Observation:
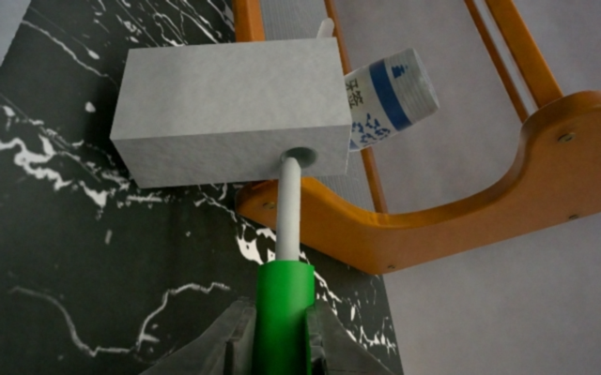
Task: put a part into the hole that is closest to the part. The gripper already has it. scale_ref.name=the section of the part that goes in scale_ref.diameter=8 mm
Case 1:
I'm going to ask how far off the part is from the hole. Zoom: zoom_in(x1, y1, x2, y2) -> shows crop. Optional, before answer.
zoom_in(240, 120, 340, 220)
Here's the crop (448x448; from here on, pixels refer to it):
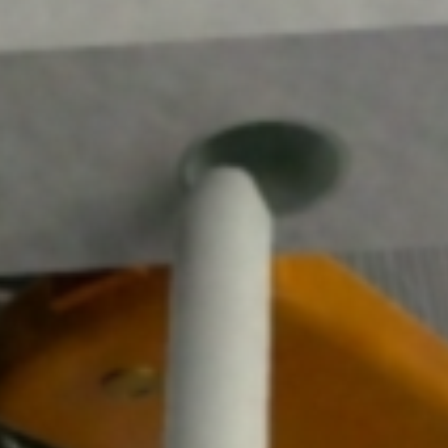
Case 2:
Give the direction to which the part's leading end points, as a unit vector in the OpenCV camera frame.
[0.02, -0.88, 0.48]
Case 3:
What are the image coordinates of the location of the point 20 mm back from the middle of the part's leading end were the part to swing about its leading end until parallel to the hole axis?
(240, 380)
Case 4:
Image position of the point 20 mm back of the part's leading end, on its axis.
(217, 391)
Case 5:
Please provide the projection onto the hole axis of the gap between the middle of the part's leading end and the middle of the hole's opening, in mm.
0.6 mm
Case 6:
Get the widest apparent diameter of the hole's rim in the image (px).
153 px
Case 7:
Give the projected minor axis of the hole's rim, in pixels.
93 px
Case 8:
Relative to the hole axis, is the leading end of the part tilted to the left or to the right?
Right
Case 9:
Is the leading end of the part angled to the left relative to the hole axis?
No
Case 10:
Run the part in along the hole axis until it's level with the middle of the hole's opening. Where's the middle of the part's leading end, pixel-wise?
(224, 173)
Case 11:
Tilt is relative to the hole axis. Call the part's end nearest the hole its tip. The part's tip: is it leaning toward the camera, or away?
toward
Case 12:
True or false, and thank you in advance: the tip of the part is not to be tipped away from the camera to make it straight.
False
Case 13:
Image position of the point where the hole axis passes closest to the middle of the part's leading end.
(264, 174)
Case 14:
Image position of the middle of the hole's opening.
(263, 169)
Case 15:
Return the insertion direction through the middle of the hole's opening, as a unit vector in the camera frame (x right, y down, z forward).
[-0.07, -0.83, 0.55]
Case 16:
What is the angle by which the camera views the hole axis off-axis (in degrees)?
52°
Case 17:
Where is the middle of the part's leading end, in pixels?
(224, 179)
